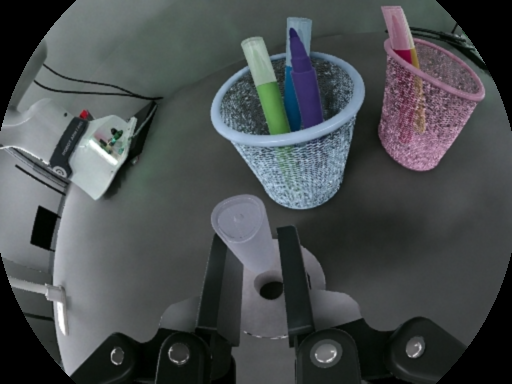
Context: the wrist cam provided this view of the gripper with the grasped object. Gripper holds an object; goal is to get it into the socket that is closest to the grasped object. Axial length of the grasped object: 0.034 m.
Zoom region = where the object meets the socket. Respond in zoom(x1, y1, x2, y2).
zoom(140, 170, 330, 360)
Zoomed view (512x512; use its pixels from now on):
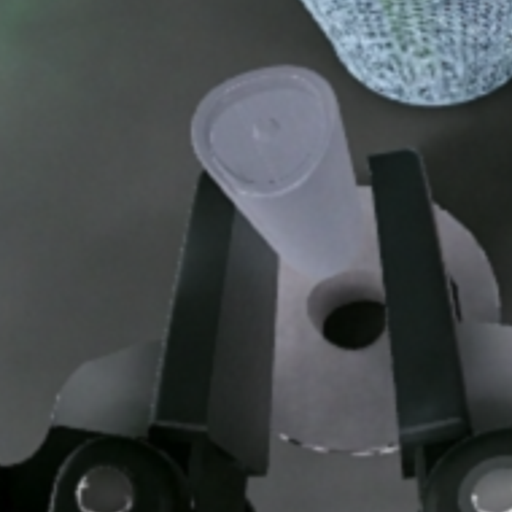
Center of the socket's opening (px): (350, 307)
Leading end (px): (318, 231)
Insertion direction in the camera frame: [0.17, 0.72, 0.67]
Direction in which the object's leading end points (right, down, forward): [0.17, 0.62, 0.77]
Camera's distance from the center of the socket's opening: 10.3 cm
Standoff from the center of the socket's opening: 27.4 mm
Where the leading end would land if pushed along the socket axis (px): (340, 288)
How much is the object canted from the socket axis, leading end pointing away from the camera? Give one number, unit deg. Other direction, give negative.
8
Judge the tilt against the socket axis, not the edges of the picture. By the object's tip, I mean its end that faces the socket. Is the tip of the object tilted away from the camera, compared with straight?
Yes
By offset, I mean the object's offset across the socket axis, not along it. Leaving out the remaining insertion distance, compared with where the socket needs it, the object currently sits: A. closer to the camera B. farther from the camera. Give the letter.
B
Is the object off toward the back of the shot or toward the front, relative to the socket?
Toward the back
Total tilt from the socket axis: 8°
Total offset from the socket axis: 4.8 mm
